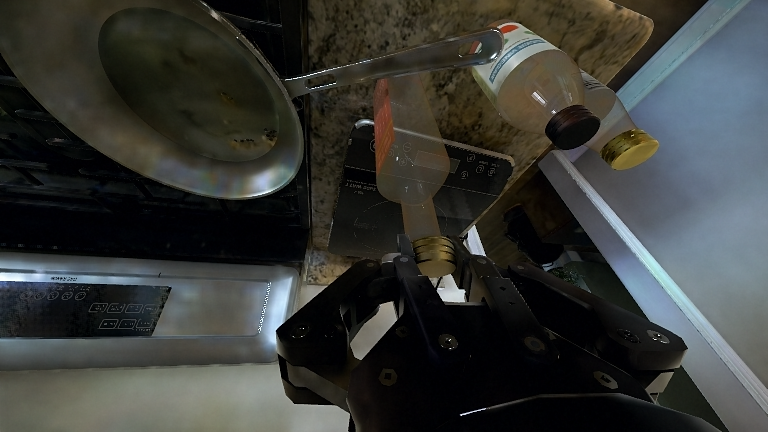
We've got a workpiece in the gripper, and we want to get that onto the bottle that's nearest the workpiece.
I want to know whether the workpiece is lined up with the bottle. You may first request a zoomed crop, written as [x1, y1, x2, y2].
[370, 200, 470, 300]
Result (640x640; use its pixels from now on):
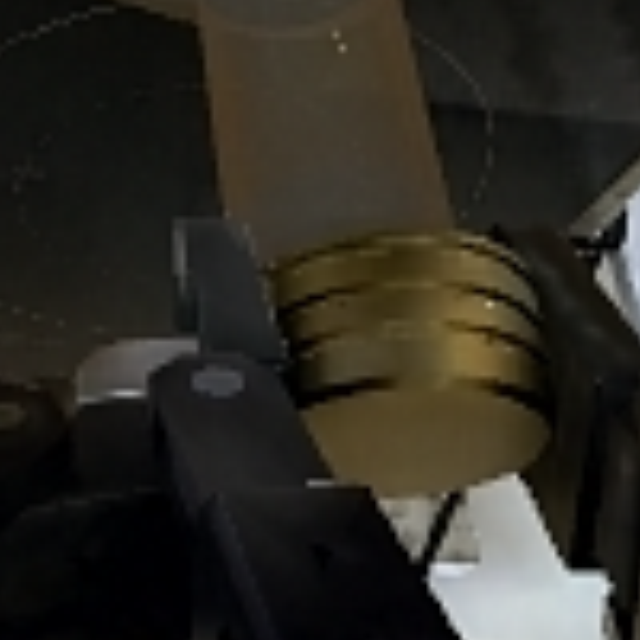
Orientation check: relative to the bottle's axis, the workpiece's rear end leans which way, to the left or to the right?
left
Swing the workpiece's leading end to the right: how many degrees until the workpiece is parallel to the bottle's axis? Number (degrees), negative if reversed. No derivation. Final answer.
-4
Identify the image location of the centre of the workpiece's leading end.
[384, 299]
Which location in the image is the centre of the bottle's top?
[343, 258]
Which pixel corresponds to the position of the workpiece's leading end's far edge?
[394, 360]
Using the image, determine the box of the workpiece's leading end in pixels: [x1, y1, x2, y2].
[239, 226, 532, 361]
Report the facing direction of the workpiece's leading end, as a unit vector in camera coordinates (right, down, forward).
[0.01, -0.82, 0.58]
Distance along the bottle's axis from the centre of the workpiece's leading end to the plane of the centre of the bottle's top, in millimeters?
6 mm
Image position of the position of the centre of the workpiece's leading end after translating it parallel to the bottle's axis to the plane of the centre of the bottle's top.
[375, 254]
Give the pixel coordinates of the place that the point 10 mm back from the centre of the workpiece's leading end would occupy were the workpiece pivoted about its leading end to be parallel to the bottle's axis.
[400, 384]
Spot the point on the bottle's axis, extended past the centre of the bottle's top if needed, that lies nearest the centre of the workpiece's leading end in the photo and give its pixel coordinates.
[351, 304]
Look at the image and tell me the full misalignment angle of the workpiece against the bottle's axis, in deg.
4
